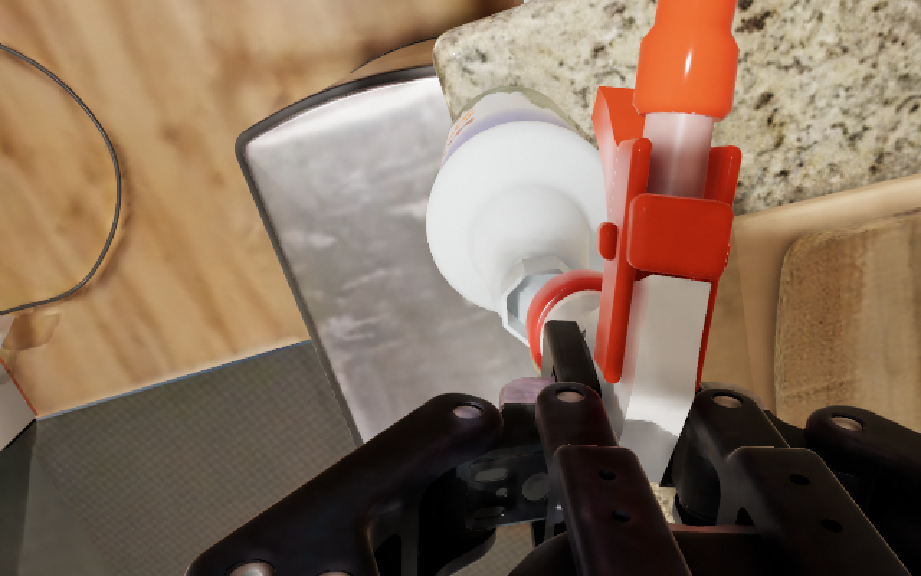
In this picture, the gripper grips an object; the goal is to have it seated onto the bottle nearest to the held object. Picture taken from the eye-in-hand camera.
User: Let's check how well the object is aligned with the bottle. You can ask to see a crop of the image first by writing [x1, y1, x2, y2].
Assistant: [370, 176, 770, 576]
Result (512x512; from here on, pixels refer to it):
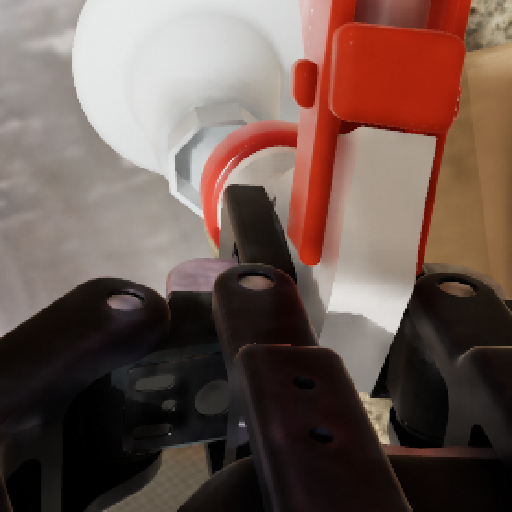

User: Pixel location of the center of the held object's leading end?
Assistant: [271, 190]

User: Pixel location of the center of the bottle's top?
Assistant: [222, 170]

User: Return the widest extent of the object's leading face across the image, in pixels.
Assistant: 146

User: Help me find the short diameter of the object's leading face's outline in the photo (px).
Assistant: 139

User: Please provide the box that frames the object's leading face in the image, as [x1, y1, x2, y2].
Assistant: [199, 119, 344, 260]

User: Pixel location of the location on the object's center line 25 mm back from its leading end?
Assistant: [290, 219]

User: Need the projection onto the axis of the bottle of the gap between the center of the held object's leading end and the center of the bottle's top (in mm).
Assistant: 13.3

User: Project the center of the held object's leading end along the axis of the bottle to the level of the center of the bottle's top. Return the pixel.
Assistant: [263, 167]

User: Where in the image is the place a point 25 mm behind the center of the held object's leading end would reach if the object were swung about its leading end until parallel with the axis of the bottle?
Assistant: [288, 244]

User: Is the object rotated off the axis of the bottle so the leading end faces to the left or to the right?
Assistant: left

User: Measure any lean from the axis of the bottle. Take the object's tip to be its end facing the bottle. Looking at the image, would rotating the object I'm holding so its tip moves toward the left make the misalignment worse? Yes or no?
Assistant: Yes

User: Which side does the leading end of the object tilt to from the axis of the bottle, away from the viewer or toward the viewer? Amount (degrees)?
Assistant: 12 degrees away

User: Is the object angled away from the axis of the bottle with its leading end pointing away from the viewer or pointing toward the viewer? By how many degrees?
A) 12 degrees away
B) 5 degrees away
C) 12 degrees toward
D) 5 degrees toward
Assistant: A
